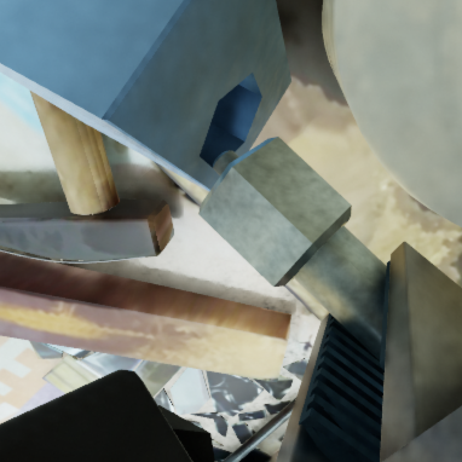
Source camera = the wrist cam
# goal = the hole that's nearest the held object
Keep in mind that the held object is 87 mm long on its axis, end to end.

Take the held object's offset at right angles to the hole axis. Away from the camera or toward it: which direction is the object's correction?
Away from the camera.
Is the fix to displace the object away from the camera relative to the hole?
Yes
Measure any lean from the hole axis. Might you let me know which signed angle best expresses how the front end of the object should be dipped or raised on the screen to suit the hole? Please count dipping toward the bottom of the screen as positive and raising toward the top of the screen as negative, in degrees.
+14.6°
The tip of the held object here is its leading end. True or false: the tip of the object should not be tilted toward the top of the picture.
True
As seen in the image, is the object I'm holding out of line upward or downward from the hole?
downward
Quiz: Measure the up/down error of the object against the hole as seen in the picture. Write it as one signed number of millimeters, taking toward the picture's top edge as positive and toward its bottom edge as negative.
-11.3 mm
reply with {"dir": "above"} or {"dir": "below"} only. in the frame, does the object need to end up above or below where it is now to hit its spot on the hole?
{"dir": "above"}
